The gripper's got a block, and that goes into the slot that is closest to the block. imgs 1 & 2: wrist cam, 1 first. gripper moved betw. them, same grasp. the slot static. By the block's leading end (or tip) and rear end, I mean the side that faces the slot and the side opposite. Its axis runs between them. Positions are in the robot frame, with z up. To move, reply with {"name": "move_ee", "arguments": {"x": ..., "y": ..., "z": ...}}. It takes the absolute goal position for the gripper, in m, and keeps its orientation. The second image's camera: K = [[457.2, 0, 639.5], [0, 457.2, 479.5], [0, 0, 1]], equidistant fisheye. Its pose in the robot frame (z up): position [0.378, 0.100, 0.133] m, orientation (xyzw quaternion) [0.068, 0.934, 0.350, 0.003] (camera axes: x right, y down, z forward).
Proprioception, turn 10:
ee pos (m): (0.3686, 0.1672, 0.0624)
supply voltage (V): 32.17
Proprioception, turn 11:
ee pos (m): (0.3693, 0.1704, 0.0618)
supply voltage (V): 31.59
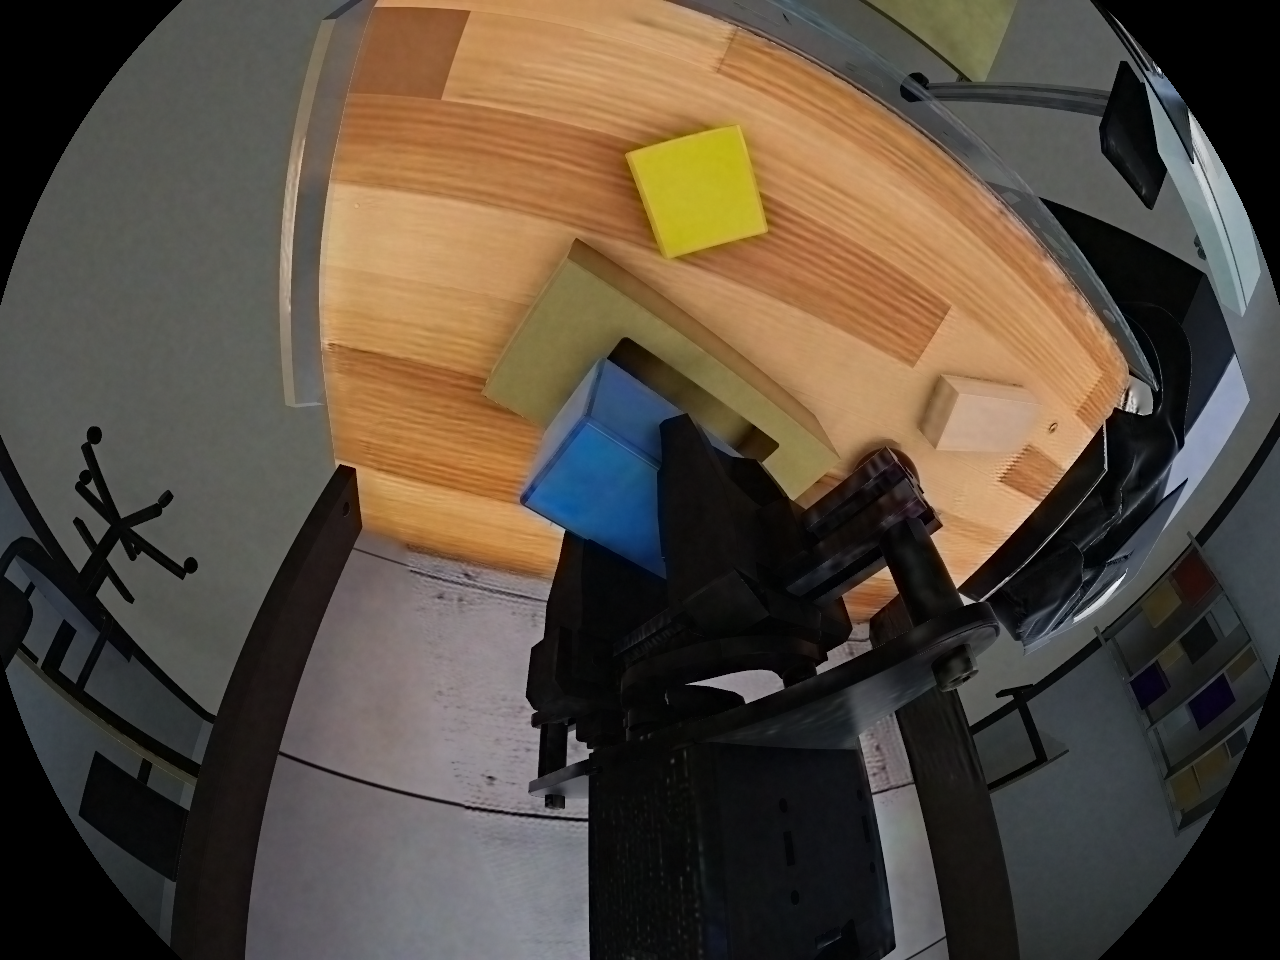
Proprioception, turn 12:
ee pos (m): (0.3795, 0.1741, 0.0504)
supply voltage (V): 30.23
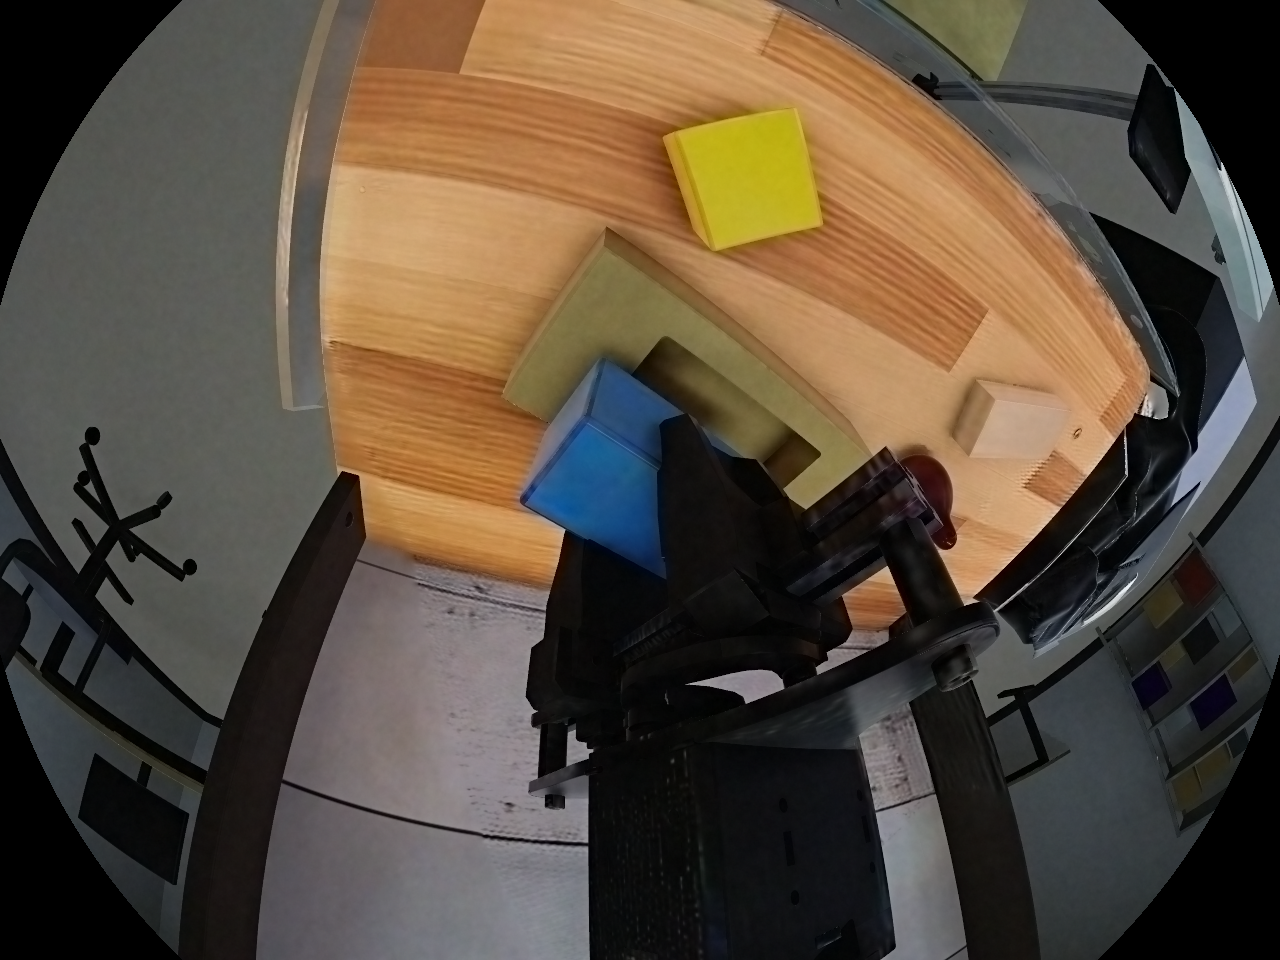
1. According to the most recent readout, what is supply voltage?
30.23 V
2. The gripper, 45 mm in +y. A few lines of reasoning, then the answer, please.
Now at (0.3795, 0.1741, 0.0504)
Move by (0.0000, 0.0450, 0.0000)
x: 0.3795 + 0.0000 = 0.3795
y: 0.1741 + 0.0450 = 0.2191
z: 0.0504 + 0.0000 = 0.0504
=> {"name": "move_ee", "arguments": {"x": 0.3795, "y": 0.2191, "z": 0.0504}}
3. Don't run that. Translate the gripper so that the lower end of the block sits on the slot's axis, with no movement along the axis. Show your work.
Now at (0.3795, 0.1741, 0.0504)
Move by (-0.0156, 0.0020, 0.0000)
x: 0.3795 - 0.0156 = 0.3639
y: 0.1741 + 0.0020 = 0.1761
z: 0.0504 + 0.0000 = 0.0504
=> {"name": "move_ee", "arguments": {"x": 0.3639, "y": 0.1761, "z": 0.0504}}
